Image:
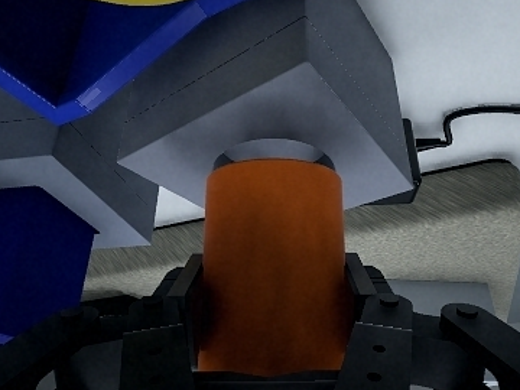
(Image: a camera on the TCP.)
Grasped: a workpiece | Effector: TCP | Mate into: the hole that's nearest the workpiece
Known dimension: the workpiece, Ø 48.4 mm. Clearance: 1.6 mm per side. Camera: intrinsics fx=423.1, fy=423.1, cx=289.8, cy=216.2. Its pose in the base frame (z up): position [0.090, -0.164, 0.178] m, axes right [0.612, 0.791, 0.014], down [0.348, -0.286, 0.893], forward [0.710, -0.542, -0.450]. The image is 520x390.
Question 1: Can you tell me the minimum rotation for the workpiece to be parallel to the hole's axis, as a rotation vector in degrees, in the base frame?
[-7, -9, 0]
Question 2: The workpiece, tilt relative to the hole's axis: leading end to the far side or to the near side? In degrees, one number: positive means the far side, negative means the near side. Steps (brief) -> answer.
If it were straight, the workpiece would be seen about 59° from end-on
It's seen about 71° from end-on
Its tail end leans 71 - 59 = 12° to the far side, so its leading end points to the near side
Answer: -12
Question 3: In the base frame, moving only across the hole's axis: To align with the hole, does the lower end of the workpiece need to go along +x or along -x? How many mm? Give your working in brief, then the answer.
Move right ≈ -0.2 mm, along [0.64, 0.77, 0.00]
Move to the far side ≈ 23.3 mm, along [0.77, -0.64, 0.00]
x: -0.2 × 0.64 + 23.3 × 0.77 = 17.8 mm
Answer: +x, 17.8 mm
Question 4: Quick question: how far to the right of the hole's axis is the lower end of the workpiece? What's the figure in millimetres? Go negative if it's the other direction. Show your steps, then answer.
Leading end at [274, 183], hole at [274, 176]
Gap along the axis ≈ 17.6 mm
Pushed straight in, it lands at [274, 143]
Its miss has a component of 0.4 px right
Scale that way ≈ 2.47 px/mm
Offset = 0.4 / 2.47 = 0.2 mm
Answer: 0.2
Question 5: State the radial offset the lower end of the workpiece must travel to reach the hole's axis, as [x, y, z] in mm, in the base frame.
[17.8, -15.0, 0.0]
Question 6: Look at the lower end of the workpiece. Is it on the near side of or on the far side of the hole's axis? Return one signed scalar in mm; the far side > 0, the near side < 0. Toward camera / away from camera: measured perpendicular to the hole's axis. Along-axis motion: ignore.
-23.3
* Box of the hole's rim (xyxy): [211, 139, 335, 205]
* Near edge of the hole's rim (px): [274, 138]
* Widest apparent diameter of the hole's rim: 123 px
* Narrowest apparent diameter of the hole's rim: 66 px
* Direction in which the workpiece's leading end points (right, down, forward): [-0.01, -0.97, 0.26]
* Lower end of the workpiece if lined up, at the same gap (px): [274, 213]
